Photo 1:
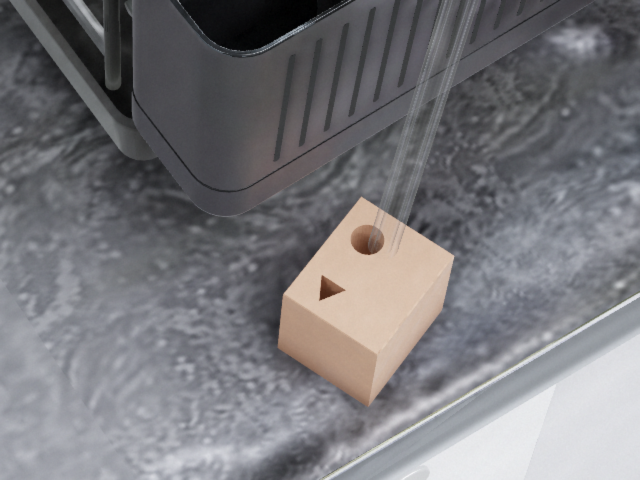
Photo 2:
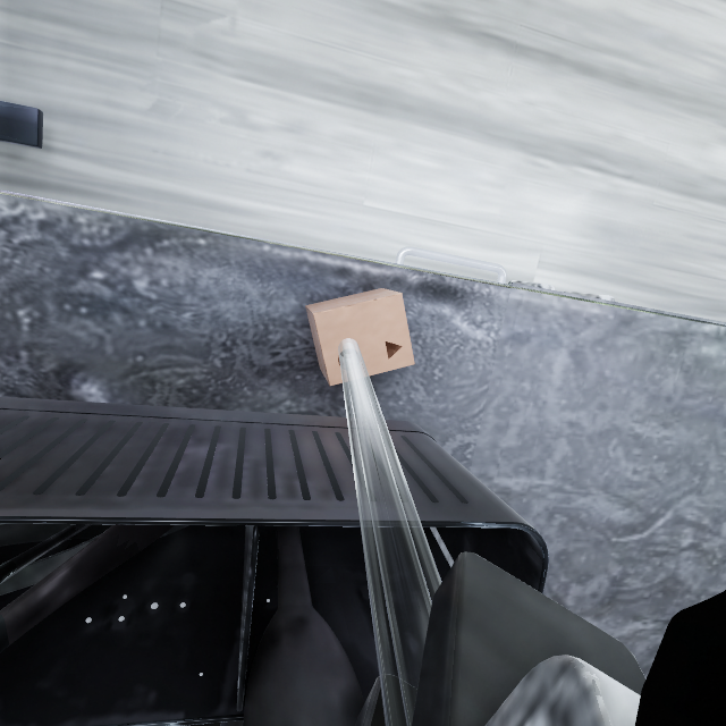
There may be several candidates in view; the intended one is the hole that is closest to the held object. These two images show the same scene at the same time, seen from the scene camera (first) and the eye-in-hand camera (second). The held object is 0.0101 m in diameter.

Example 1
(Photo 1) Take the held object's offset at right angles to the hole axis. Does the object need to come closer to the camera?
No.

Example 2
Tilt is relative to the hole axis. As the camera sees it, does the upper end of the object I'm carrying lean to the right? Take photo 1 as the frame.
Yes

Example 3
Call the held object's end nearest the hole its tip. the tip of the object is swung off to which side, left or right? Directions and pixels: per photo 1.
left

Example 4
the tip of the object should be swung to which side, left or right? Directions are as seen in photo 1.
right

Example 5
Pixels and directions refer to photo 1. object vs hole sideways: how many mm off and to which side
5.5 mm, right

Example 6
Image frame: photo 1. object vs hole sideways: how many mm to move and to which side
5.5 mm, left

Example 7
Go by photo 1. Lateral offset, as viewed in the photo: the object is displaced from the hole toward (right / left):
Right

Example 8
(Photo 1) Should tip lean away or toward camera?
away

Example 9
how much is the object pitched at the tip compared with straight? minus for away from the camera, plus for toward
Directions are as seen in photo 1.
+6.3°
